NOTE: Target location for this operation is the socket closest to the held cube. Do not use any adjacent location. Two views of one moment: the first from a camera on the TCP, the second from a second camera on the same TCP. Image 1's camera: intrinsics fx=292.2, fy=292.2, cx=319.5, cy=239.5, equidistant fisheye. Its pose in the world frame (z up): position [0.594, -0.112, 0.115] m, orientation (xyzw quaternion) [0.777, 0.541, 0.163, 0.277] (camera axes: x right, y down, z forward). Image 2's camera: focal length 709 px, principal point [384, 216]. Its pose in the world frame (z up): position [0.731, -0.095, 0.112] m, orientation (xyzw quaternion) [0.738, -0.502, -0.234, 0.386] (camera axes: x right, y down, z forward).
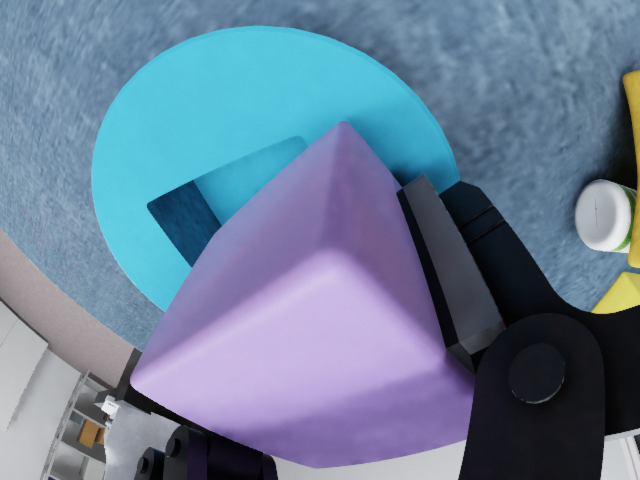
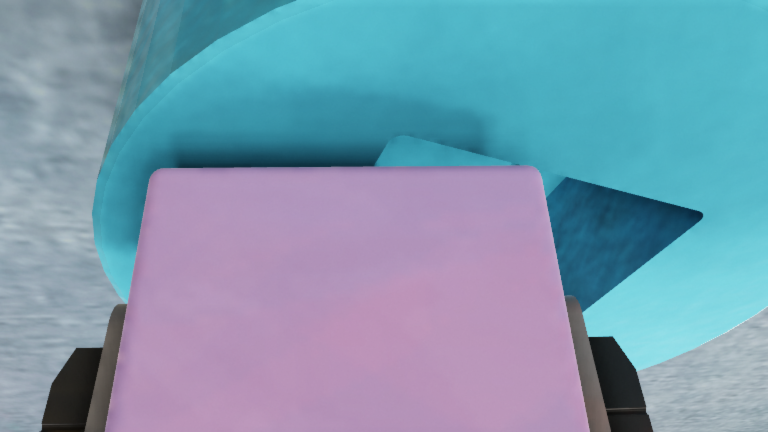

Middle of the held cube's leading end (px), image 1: [335, 247]
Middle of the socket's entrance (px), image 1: [257, 249]
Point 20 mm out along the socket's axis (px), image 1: [241, 298]
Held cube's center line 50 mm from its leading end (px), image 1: [320, 426]
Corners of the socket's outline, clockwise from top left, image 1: [144, 204], [301, 133], [367, 290], [234, 318]
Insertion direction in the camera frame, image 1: [0.05, -0.61, 0.79]
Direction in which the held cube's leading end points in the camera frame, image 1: [0.09, -0.56, 0.82]
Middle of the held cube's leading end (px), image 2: [349, 260]
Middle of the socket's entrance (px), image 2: [472, 274]
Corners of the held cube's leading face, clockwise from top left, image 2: [148, 162], [541, 159], [481, 324], [217, 329]
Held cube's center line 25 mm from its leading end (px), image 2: [350, 417]
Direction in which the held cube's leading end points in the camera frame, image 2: [-0.03, -0.84, 0.54]
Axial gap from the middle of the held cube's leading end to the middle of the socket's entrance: 4.4 mm
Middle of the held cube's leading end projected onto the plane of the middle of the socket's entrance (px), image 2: [349, 237]
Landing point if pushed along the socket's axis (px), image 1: [335, 237]

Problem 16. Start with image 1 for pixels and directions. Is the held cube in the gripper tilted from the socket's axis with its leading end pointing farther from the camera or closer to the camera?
Farther

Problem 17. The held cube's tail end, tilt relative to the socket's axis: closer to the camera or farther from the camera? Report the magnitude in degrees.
Closer, 3°

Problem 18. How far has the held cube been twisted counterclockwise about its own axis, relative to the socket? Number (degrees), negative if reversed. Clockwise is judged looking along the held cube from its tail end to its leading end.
21

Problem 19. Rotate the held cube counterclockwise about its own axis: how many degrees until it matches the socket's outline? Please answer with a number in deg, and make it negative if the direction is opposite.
-21

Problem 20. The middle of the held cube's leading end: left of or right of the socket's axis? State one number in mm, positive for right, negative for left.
22.7

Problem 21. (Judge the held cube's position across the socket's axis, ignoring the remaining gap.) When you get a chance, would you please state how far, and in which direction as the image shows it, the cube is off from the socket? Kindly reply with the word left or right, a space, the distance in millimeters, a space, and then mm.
right 22.7 mm

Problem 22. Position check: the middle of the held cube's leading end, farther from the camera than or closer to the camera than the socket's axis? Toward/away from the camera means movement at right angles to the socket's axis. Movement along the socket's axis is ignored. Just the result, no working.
Closer

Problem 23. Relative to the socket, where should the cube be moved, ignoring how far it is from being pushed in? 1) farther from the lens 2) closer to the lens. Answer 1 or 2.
1

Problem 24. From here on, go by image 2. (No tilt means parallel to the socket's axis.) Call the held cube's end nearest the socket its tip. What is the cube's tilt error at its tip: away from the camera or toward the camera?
The tip is off by 4° toward the camera.

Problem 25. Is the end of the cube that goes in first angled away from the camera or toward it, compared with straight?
toward
